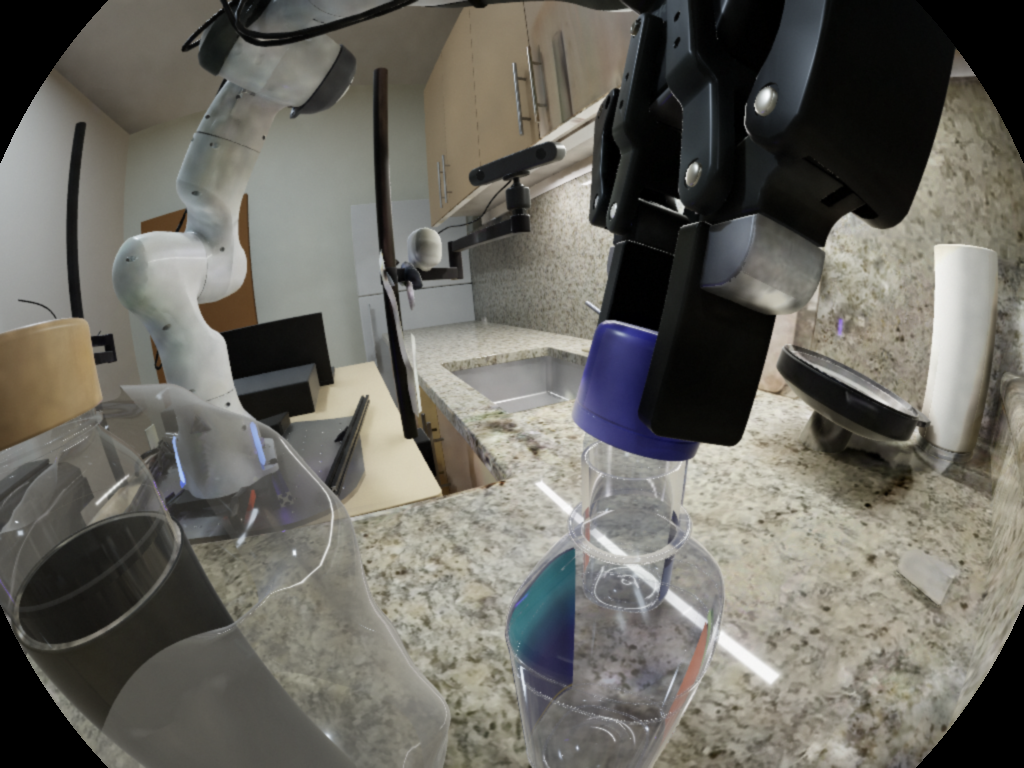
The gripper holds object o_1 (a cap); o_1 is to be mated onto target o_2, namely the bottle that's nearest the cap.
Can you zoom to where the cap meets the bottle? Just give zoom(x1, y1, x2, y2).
zoom(530, 350, 710, 530)
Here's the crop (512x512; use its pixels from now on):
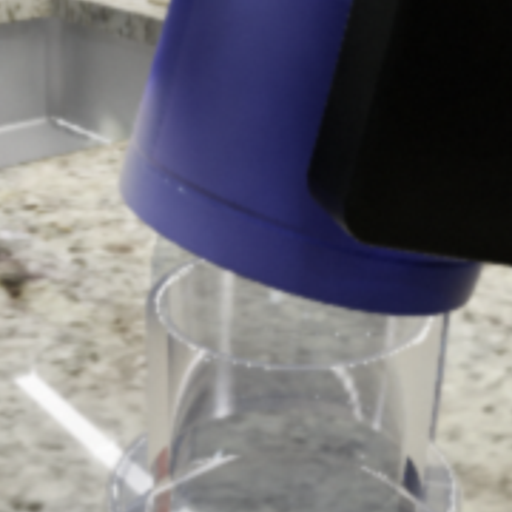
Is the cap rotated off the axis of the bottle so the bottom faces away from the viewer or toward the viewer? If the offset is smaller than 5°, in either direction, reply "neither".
Toward
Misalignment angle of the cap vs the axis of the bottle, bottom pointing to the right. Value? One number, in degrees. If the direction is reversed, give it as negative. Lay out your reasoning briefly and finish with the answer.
Bottom at (296, 233)
10 mm back along its center line: (333, 117)
If it were straight, that would be at (298, 115)
The difference has a component of 35.0 px to the right
At about 12.46 px/mm, that's 35.0 / 12.46 = 2.8 mm
Its top leans asin(2.8 / 10) = 16° that way, so its bottom points to the left
Final answer: -16
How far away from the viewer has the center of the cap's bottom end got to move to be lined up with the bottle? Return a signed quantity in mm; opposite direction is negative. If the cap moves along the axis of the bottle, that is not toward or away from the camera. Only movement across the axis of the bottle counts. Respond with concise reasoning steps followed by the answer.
Bottom at (296, 233), bottle at (295, 301)
Gap along the axis ≈ 6.1 mm
Pushed straight on, it lands at (294, 300)
Its miss has a component of 0.2 px away from the viewer
Scale that way ≈ 5.25 px/mm
Offset = 0.2 / 5.25 = 0.0 mm
Final answer: 0.0
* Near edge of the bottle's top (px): (291, 377)
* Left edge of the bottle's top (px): (145, 296)
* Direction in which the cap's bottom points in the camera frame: [-0.22, 0.95, 0.24]
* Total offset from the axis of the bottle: 0.1 mm
